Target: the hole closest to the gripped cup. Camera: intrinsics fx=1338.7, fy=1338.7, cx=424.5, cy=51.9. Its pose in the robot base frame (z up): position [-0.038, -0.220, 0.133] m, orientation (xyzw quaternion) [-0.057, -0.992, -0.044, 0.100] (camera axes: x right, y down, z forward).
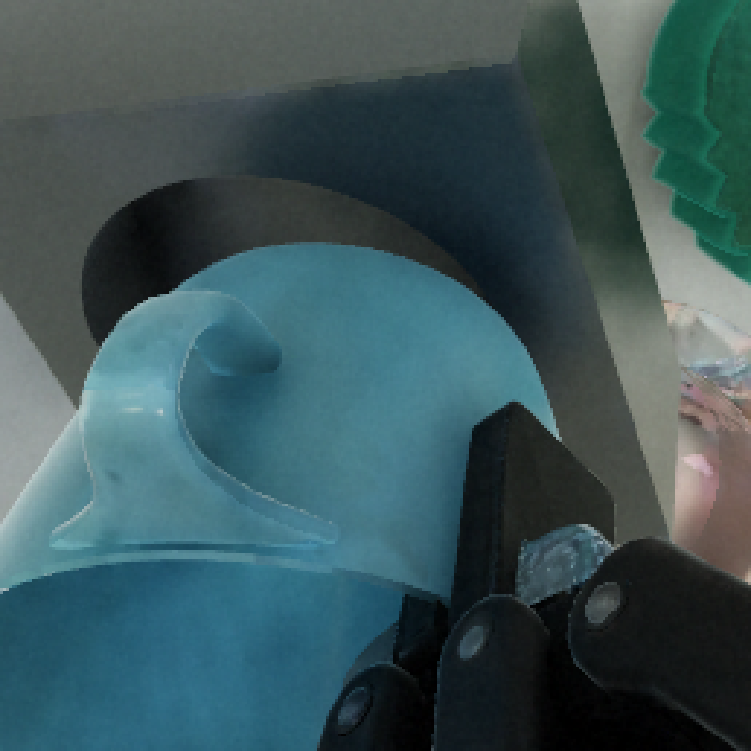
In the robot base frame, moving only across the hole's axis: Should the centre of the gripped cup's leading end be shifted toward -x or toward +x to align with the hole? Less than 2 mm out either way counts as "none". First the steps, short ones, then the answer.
Move to the right ≈ -10.2 mm, along [-0.89, 0.41, 0.21]
Move away from the viewer ≈ 11.3 mm, along [0.21, 0.77, -0.60]
x: -10.2 × -0.89 + 11.3 × 0.21 = 11.5 mm
=> +x
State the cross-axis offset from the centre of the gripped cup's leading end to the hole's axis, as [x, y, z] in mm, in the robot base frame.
[11.4, 4.6, -8.9]
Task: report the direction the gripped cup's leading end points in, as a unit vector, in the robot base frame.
[-0.33, -0.53, -0.78]
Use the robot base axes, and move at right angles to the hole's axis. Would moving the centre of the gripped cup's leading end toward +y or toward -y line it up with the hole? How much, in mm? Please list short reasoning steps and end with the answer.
Move to the right ≈ -10.2 mm, along [-0.89, 0.41, 0.21]
Move away from the viewer ≈ 11.3 mm, along [0.21, 0.77, -0.60]
y: -10.2 × 0.41 + 11.3 × 0.77 = 4.5 mm
=> 4.5 mm +y
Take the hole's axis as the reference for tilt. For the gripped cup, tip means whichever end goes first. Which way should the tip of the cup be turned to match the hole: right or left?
Right
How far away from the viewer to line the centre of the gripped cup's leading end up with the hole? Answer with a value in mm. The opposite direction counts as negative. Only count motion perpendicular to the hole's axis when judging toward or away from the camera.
11.3
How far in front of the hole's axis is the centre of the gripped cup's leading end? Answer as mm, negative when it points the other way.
11.3
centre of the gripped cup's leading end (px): [345, 366]
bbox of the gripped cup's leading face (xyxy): [159, 236, 531, 476]
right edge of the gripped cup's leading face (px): [525, 410]
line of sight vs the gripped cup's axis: 53°
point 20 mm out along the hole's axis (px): [262, 430]
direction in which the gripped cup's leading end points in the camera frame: [0.10, -0.62, 0.78]
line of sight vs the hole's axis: 52°
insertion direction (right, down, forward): [0.19, -0.59, 0.78]
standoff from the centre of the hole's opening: 10.6 mm
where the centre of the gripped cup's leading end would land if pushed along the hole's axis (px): [358, 320]
